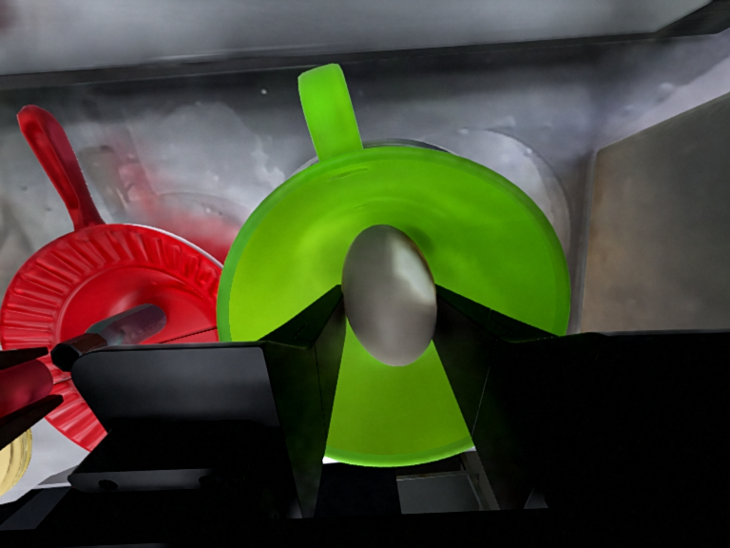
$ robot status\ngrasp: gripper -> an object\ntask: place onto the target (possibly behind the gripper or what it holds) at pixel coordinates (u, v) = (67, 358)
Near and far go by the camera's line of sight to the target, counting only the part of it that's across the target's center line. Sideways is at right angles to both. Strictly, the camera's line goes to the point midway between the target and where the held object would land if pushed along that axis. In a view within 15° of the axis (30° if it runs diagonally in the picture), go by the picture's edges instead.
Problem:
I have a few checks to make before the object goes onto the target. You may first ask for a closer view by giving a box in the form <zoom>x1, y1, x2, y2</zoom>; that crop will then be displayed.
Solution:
<zoom>0, 320, 130, 450</zoom>
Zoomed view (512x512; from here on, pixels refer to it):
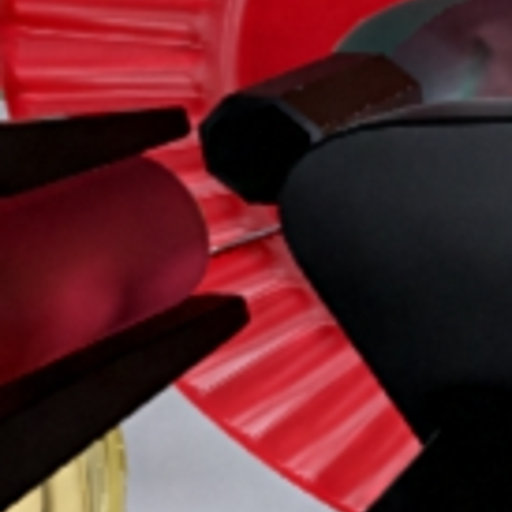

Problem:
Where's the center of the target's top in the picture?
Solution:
(263, 151)

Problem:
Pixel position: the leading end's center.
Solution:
(149, 225)

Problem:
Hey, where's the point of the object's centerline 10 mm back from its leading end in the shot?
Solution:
(19, 275)

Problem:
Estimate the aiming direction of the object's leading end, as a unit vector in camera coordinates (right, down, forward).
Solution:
[0.18, -0.15, 0.97]

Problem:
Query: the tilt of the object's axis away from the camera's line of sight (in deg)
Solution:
67

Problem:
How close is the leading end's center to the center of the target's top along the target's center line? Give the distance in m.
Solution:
0.0097 m

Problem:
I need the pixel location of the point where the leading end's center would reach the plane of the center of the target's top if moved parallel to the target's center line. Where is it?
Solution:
(243, 181)

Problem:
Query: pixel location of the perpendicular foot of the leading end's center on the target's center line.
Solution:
(171, 193)

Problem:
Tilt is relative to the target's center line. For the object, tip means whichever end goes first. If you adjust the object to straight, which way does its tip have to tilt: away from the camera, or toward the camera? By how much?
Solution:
Away from the camera, 10 degrees

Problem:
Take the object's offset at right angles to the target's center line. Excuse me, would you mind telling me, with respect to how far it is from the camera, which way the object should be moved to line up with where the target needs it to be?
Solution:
Nearer the camera

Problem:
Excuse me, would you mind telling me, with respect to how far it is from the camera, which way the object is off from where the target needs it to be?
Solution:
Too far from the camera

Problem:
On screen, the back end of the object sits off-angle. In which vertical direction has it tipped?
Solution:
Up
